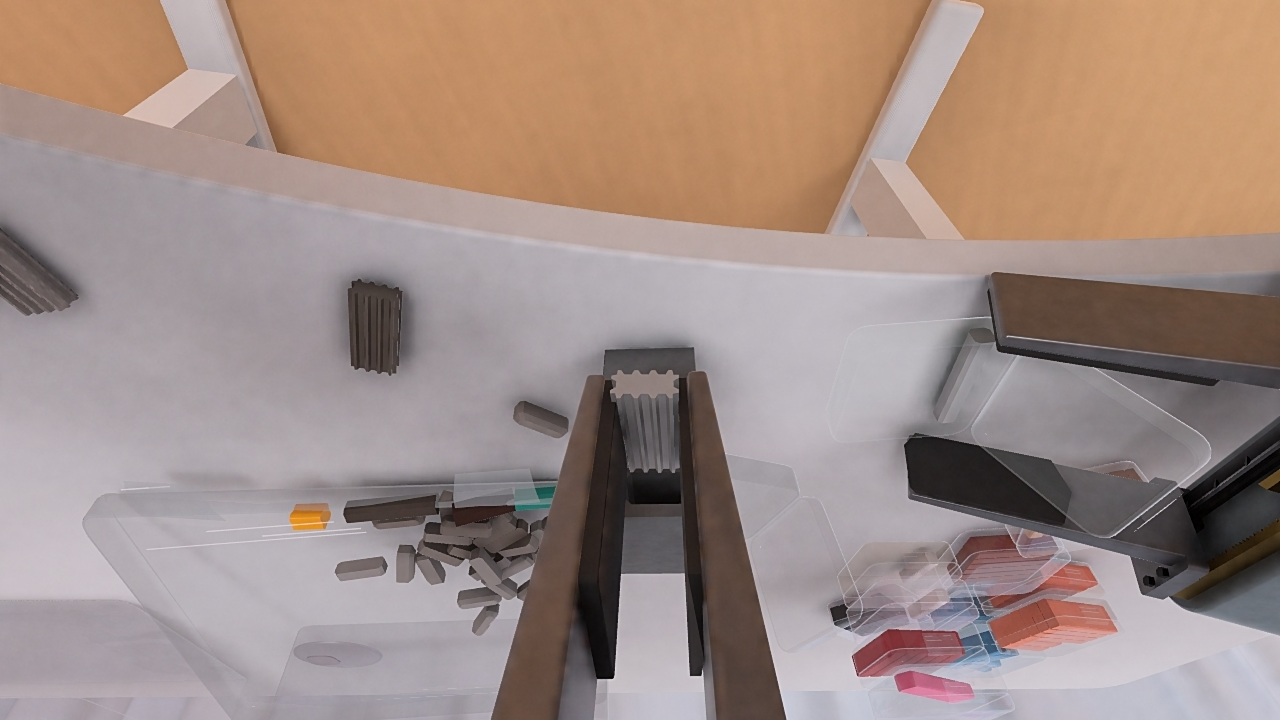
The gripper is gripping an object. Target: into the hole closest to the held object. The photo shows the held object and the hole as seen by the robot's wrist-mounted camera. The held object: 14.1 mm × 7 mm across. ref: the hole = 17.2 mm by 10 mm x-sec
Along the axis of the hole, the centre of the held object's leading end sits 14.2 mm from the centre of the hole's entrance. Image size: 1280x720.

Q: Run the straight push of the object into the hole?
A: No. Swing the object's tail end 7° away from the camera, pivoting on its leading end. Twist it 2° counterclockwise, as seen from its tail end. Then push it straight in.
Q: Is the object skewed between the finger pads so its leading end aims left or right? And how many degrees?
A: 0°
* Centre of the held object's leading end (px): (652, 460)
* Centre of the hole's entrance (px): (656, 487)
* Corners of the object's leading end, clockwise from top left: (626, 447), (679, 448), (679, 472), (624, 472)
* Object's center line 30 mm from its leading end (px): (646, 399)
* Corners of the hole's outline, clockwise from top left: (626, 472), (686, 471), (688, 503), (625, 504)
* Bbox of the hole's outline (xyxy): [625, 471, 688, 504]
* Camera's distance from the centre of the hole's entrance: 15.7 cm
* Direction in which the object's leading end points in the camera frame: [0.06, 0.59, 0.81]
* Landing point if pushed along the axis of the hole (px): (654, 488)
